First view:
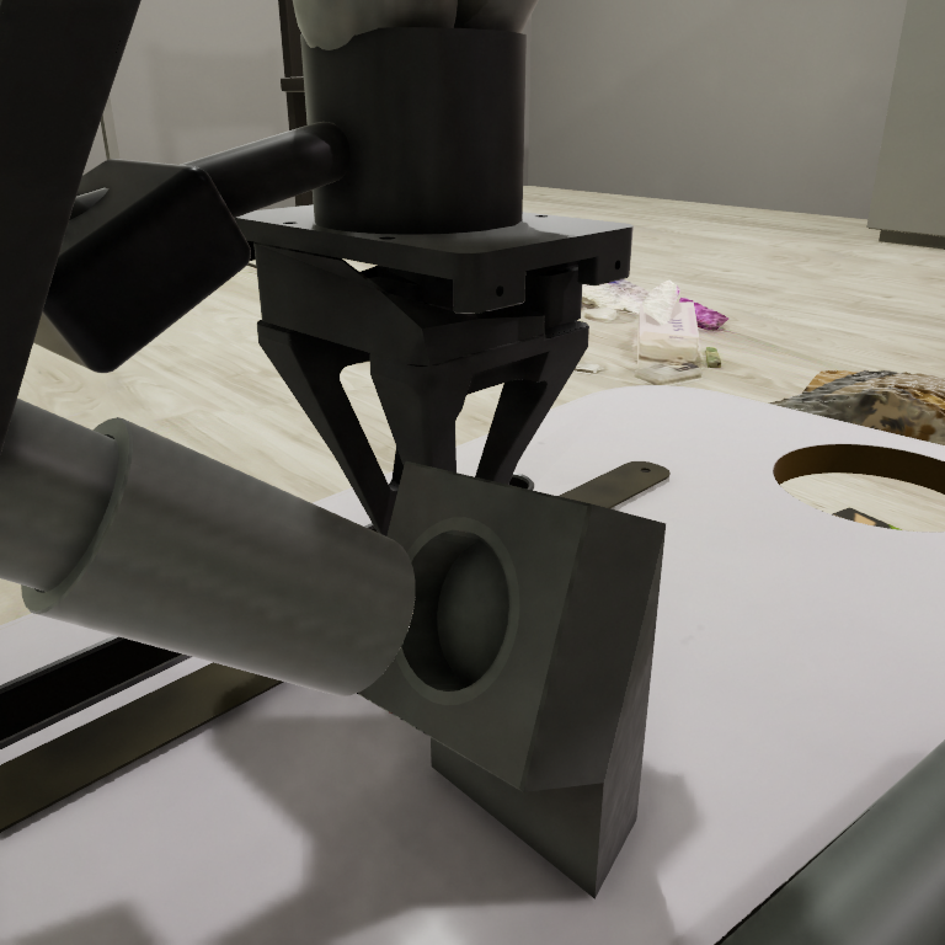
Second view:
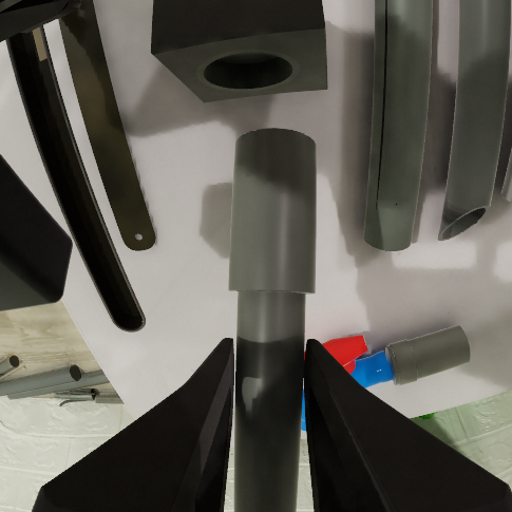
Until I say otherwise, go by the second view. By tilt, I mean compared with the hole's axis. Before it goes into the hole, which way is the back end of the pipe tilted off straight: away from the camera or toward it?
The back end is tilted 11° toward the camera.
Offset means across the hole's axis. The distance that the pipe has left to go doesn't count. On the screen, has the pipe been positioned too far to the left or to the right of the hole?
It has been positioned too far to the right.
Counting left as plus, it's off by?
-8 mm
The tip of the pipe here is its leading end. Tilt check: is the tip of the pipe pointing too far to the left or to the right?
right
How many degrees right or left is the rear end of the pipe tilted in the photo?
5° left.
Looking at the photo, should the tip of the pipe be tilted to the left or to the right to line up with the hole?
To the left.
